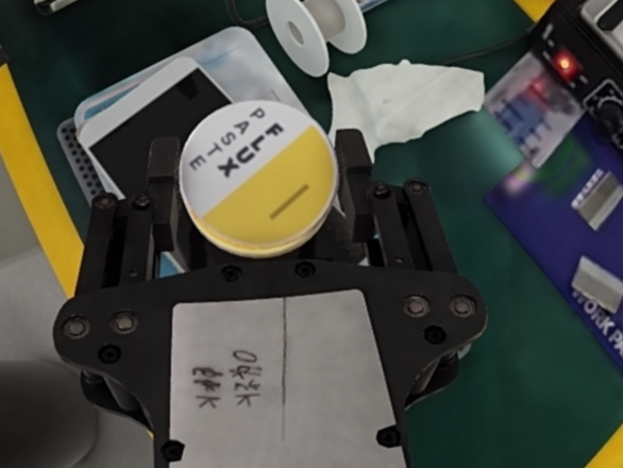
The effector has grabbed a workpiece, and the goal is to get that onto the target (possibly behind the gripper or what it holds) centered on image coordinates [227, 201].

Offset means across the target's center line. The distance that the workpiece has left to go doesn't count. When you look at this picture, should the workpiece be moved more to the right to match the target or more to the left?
left
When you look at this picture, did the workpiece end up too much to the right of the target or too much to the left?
right
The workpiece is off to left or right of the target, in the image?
Right
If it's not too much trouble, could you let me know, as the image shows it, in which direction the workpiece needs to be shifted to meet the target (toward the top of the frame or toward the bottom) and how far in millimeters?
Toward the top of the frame, 6 mm
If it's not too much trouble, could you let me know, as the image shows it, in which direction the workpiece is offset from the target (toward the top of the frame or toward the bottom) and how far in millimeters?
Toward the bottom of the frame, 6 mm
